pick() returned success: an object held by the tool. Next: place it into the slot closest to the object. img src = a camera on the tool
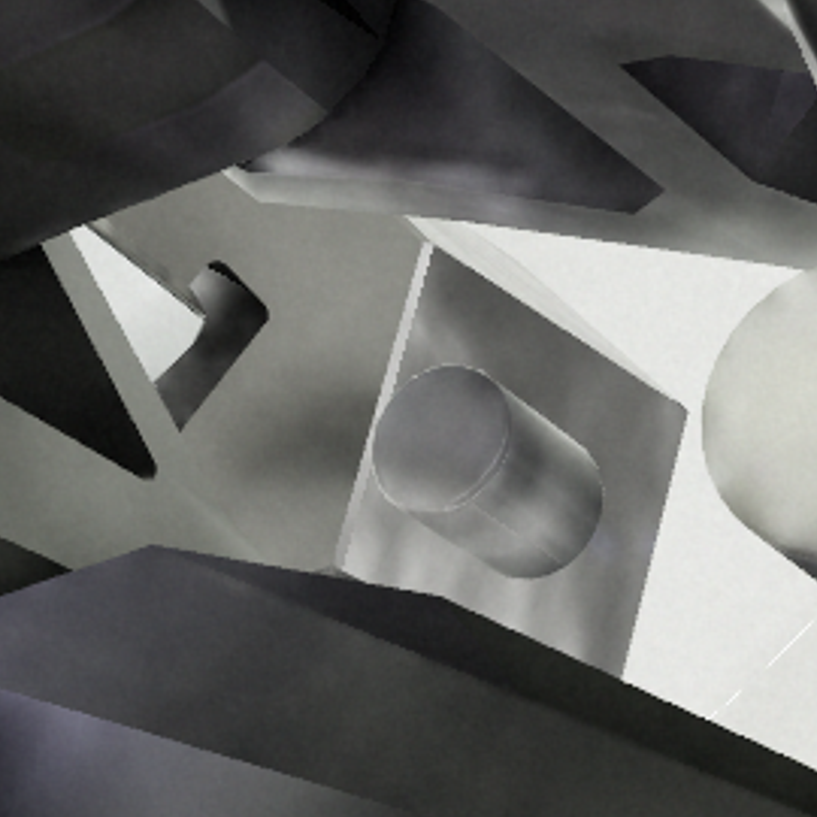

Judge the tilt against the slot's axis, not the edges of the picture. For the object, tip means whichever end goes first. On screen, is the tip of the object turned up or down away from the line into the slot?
down
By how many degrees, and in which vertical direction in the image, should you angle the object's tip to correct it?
7° up
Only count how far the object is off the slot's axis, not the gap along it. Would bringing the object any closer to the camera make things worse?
Yes
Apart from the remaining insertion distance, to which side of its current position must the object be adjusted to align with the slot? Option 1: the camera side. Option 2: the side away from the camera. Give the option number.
2
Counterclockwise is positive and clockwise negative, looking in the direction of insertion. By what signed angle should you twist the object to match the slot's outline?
+9°
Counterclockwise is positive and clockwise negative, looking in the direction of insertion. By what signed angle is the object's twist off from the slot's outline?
-9°
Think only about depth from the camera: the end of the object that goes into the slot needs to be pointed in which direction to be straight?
Away from the camera
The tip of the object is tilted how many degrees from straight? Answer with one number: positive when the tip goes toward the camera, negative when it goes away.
+3°
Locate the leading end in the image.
(146, 366)
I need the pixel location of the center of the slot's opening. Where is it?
(169, 376)
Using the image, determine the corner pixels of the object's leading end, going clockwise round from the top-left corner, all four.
(77, 407), (202, 295), (217, 323), (90, 437)
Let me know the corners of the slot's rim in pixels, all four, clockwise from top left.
(215, 252), (273, 313), (123, 504), (71, 437)
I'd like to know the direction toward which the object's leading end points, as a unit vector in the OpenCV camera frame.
[0.61, 0.50, 0.61]
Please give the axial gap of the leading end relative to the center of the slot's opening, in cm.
0.7 cm
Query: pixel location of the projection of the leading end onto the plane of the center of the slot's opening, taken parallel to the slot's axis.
(211, 400)
